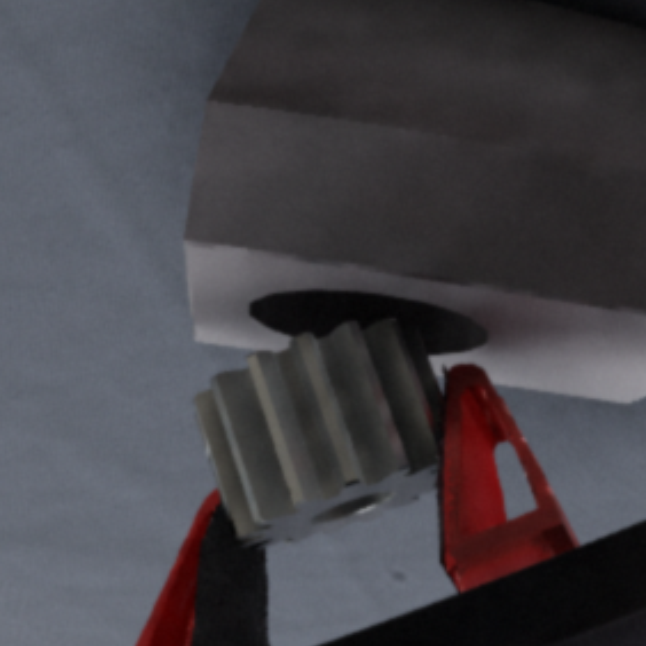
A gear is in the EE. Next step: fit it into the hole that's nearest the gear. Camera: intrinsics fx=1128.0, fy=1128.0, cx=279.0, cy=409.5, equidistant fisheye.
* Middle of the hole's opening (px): (368, 325)
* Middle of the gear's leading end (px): (306, 371)
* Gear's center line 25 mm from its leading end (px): (351, 503)
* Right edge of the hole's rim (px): (488, 341)
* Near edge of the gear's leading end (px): (301, 332)
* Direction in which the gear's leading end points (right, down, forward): [-0.31, -0.91, 0.26]
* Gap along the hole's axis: 0.0094 m
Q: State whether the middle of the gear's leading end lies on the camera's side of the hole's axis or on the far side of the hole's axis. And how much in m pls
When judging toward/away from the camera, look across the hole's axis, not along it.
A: Far side, 0.0014 m
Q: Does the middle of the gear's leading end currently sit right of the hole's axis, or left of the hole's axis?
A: Left
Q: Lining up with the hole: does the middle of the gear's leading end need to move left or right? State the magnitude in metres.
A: Right, 0.0100 m
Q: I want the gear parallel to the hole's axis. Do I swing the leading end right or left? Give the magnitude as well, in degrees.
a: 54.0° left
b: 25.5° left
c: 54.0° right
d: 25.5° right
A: d
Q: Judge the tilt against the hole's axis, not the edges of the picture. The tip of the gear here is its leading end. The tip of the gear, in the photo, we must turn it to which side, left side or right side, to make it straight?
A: right
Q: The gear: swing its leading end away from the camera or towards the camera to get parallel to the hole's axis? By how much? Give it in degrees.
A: Towards, 6.5°
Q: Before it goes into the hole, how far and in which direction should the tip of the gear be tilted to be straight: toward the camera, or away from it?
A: 6.5° toward the camera
